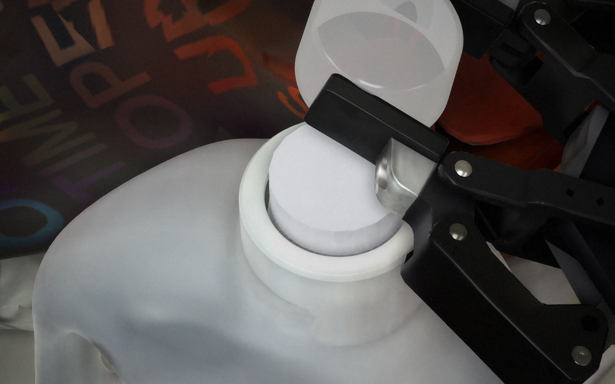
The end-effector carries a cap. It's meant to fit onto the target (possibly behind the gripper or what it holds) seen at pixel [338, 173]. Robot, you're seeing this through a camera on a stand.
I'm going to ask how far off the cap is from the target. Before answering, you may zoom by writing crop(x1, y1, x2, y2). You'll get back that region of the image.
crop(200, 0, 550, 350)
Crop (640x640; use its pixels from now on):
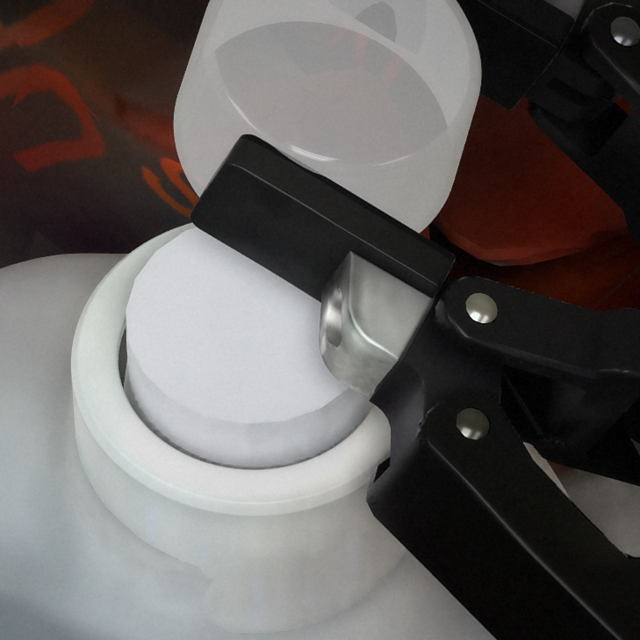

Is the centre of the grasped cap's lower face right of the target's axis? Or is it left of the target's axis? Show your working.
Leading end at (315, 137), target at (252, 317)
Gap along the axis ≈ 15.8 mm
Pushed straight on, it lands at (313, 196)
Its miss has a component of 57.3 px right
Scale that way ≈ 6.24 px/mm
Offset = 57.3 / 6.24 = 9.2 mm
Final answer: Right

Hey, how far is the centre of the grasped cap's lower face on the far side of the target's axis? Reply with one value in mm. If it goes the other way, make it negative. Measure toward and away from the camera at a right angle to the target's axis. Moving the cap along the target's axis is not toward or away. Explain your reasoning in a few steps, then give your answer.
Leading end at (315, 137), target at (252, 317)
Gap along the axis ≈ 15.8 mm
Pushed straight on, it lands at (313, 196)
Its miss has a component of 123.2 px away from the camera
Scale that way ≈ 5.07 px/mm
Offset = 123.2 / 5.07 = 24.3 mm
Final answer: 24.3

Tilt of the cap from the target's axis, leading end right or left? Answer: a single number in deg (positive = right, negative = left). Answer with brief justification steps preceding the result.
Leading end at (315, 137)
20 mm back along its center line: (338, 69)
If it were straight, that would be at (318, 59)
The difference has a component of 19.9 px right
At about 6.46 px/mm, that's 19.9 / 6.46 = 3.1 mm
Its tail end leans asin(3.1 / 20) = 9° that way, so its leading end points left
Final answer: -9

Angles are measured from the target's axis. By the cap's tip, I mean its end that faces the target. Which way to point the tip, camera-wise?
Toward the camera.

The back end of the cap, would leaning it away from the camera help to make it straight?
Yes
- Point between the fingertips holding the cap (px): (267, 54)
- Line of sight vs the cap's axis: 33°
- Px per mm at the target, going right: 6.3
